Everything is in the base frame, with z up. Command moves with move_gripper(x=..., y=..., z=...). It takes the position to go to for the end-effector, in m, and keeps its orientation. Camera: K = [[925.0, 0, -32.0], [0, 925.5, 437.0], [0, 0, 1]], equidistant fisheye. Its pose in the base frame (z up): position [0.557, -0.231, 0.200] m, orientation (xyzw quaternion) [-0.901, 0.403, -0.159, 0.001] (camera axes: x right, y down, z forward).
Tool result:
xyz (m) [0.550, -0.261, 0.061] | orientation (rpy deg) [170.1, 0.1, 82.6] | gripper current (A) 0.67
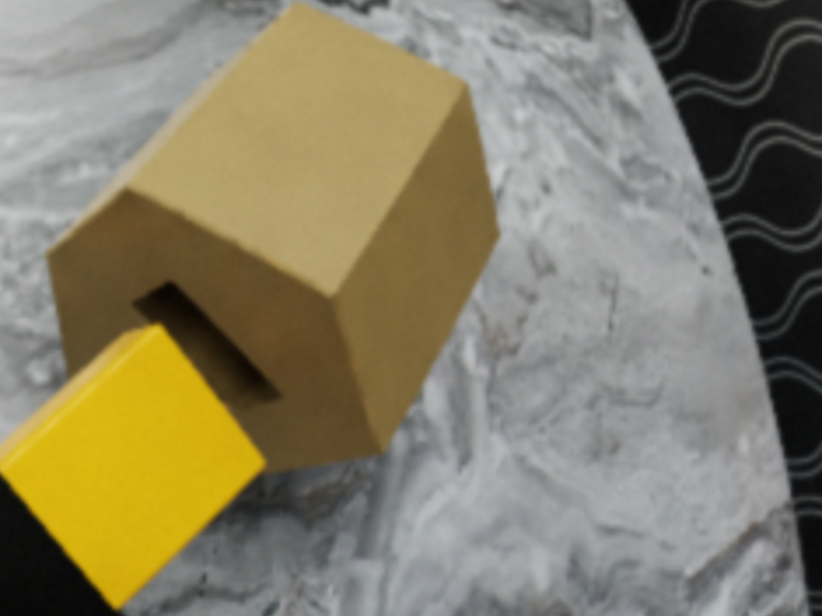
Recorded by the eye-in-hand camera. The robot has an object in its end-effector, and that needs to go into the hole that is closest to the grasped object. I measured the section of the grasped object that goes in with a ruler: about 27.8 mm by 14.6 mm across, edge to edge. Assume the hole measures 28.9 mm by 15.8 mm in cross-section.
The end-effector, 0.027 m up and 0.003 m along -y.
move_gripper(x=0.550, y=-0.264, z=0.088)

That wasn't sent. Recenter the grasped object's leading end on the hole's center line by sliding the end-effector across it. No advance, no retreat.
move_gripper(x=0.550, y=-0.263, z=0.045)
